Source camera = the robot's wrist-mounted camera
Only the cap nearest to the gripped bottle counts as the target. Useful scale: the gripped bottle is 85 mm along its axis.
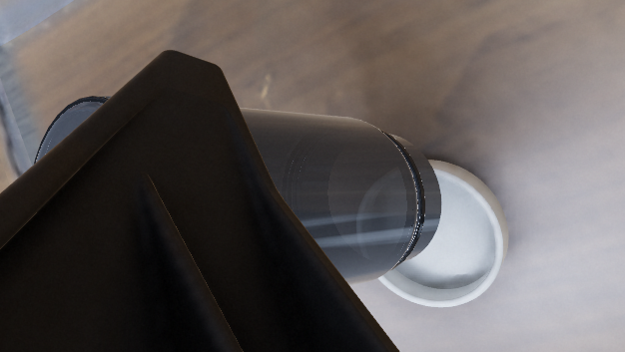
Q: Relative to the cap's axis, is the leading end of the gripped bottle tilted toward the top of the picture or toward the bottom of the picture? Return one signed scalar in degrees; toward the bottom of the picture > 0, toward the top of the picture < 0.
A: 9
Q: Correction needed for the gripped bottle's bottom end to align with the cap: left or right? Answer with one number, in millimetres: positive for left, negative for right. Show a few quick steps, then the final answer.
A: Leading end at [380, 197], cap at [425, 237]
Gap along the axis ≈ 17.1 mm
Pushed straight in, it lands at [399, 182]
Its miss has a component of 27.0 px left
Scale that way ≈ 4.11 px/mm
Offset = 27.0 / 4.11 = 6.6 mm
=> -6.6
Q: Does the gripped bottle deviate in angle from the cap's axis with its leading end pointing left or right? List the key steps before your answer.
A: Leading end at [380, 197]
30 mm back along its center line: [300, 199]
If it were straight, that would be at [339, 230]
The difference has a component of 42.6 px left
At about 4.76 px/mm, that's 42.6 / 4.76 = 8.9 mm
Its rear end leans asin(8.9 / 30) = 17° that way, so its leading end points right
=> Right
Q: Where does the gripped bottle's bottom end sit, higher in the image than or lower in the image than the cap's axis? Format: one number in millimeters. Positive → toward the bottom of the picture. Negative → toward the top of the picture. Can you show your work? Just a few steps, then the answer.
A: Leading end at [380, 197], cap at [425, 237]
Gap along the axis ≈ 17.1 mm
Pushed straight in, it lands at [399, 182]
Its miss has a component of 50.9 px toward the top of the picture
Scale that way ≈ 3.88 px/mm
Offset = 50.9 / 3.88 = 13.1 mm
=> -13.1
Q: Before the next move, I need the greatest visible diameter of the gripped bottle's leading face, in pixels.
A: 132 px
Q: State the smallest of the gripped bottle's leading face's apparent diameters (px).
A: 112 px
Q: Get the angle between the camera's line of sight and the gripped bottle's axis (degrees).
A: 33 deg
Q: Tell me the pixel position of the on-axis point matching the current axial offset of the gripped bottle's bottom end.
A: [408, 257]
